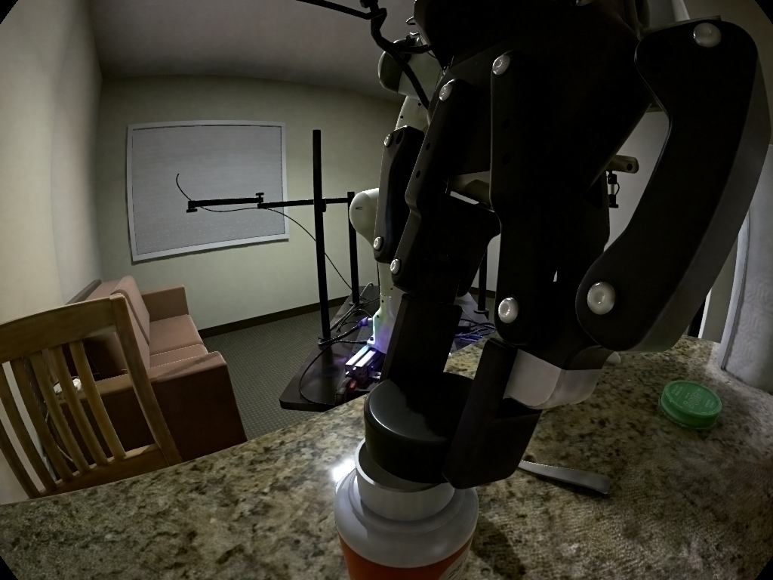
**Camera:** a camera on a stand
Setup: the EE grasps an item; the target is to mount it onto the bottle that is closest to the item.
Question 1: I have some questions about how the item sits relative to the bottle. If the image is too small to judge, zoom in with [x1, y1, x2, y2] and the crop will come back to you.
[260, 300, 520, 560]
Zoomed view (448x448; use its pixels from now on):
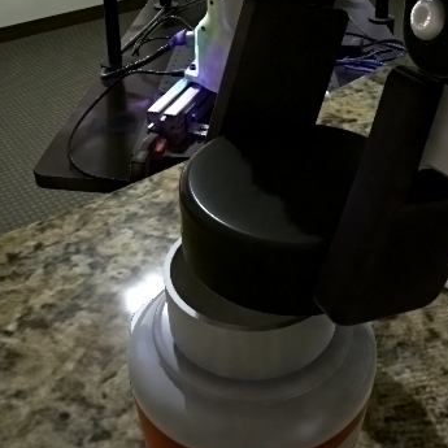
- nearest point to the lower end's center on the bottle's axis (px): (252, 254)
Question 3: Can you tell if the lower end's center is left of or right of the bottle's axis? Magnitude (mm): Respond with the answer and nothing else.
right, 7 mm
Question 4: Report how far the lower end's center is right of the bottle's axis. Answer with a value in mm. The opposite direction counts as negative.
+7
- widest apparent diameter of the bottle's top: 178 px
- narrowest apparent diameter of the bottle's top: 118 px
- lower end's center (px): (293, 238)
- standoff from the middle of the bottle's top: 3 mm
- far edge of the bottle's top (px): (256, 212)
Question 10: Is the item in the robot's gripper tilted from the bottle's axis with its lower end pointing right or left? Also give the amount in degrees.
left, 1 degree
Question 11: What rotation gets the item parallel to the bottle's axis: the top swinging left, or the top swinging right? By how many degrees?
left, 1 degree
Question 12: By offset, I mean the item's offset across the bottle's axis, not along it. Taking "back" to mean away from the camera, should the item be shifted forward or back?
forward
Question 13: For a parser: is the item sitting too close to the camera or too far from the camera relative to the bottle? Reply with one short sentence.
It is too far from the camera.
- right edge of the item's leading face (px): (402, 237)
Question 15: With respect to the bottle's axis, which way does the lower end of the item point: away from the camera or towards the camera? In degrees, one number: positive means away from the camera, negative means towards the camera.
-1
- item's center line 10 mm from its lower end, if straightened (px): (295, 194)
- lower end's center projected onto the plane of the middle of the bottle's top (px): (292, 250)
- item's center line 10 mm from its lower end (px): (297, 194)
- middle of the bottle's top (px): (252, 265)
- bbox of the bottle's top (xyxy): [162, 213, 341, 332]
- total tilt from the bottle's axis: 2 degrees
